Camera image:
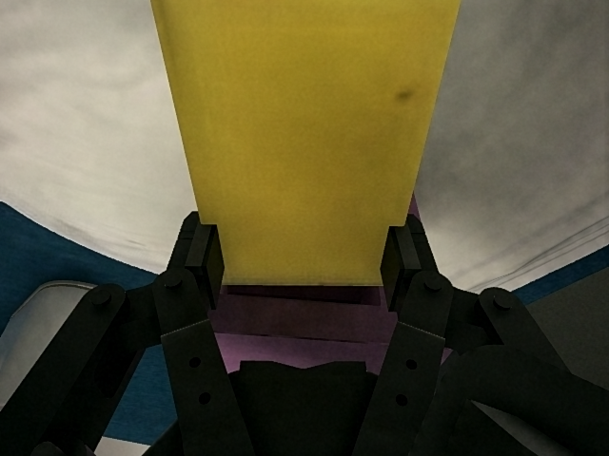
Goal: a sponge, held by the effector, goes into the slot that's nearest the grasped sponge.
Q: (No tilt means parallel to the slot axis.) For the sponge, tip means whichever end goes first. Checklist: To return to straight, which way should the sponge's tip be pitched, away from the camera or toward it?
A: The tip should be pitched 4° away from the camera.
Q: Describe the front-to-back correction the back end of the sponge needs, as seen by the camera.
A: Leaning toward the camera
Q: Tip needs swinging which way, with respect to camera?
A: Away from the camera.
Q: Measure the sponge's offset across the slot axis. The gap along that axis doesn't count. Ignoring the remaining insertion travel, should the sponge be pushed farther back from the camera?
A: Yes.
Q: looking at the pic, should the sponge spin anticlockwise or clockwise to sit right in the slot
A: clockwise
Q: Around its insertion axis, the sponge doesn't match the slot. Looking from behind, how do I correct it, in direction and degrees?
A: Clockwise by 2°
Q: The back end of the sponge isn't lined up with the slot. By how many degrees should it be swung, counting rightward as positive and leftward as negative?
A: +5°
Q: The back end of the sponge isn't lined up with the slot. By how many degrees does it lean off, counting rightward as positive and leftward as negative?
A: -5°
